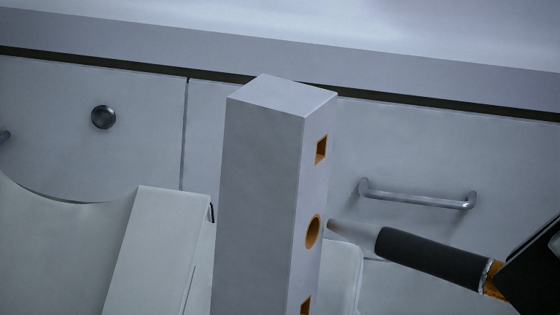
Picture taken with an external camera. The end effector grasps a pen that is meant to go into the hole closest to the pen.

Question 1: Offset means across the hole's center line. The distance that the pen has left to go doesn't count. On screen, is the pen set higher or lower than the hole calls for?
higher
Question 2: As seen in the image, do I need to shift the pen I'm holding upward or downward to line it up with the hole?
downward
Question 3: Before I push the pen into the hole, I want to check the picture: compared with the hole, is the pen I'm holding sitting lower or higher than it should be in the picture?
higher
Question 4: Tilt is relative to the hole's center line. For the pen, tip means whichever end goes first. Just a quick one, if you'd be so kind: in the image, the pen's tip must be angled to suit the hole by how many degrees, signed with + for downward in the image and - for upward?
+3°
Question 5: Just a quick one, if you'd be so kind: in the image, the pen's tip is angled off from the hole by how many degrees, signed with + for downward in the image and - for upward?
-3°
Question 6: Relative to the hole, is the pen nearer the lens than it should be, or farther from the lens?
Farther
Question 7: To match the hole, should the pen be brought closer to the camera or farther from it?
Closer
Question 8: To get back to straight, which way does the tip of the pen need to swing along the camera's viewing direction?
Away from the camera
